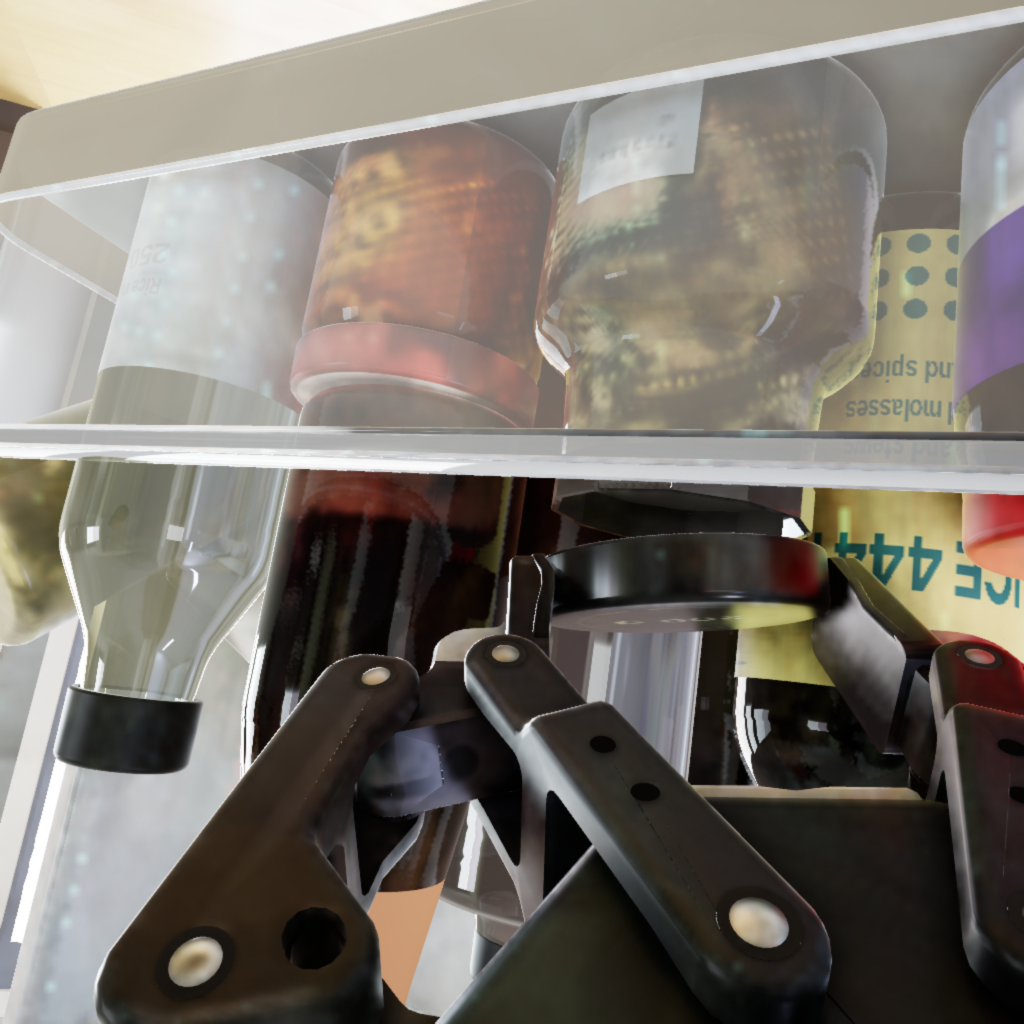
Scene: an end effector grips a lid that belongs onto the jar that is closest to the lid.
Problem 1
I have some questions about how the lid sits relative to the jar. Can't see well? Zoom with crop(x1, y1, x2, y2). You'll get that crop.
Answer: crop(400, 320, 890, 810)
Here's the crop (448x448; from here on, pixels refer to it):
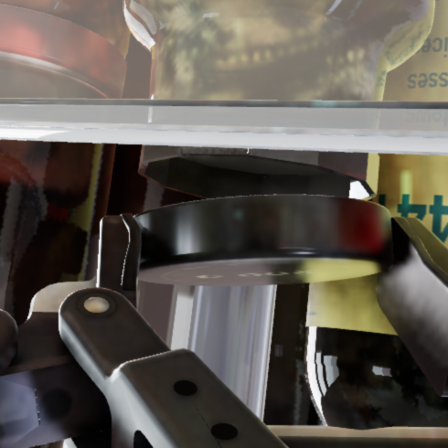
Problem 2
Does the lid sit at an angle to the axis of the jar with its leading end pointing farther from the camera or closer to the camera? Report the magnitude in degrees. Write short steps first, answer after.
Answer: Leading end at [252, 221]
10 mm back along its center line: [254, 265]
If it were straight, that would be at [247, 265]
The difference has a component of 0.1 px closer to the camera
At about 0.46 px/mm, that's 0.1 / 0.46 = 0.2 mm
Its tail end leans asin(0.2 / 10) = 1° that way, so its leading end points farther from the camera
Answer: 1 deg farther
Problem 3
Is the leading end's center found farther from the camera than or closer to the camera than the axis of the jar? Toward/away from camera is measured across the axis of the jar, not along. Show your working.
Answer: Leading end at [252, 221], jar at [252, 185]
Gap along the axis ≈ 7.4 mm
Pushed straight on, it lands at [256, 189]
Its miss has a component of 3.8 px farther from the camera
Scale that way ≈ 0.89 px/mm
Offset = 3.8 / 0.89 = 4.3 mm
Answer: farther
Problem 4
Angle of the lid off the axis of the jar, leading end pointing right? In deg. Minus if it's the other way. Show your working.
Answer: Leading end at [252, 221]
10 mm back along its center line: [254, 265]
If it were straight, that would be at [247, 265]
The difference has a component of 7.9 px right
At about 4.55 px/mm, that's 7.9 / 4.55 = 1.7 mm
Its tail end leans asin(1.7 / 10) = 10° that way, so its leading end points left
Answer: -10
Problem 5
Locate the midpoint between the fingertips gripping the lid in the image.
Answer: [250, 250]
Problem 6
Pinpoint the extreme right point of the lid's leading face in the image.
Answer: [387, 216]
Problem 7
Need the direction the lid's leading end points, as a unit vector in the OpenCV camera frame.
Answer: [-0.01, -0.97, 0.24]
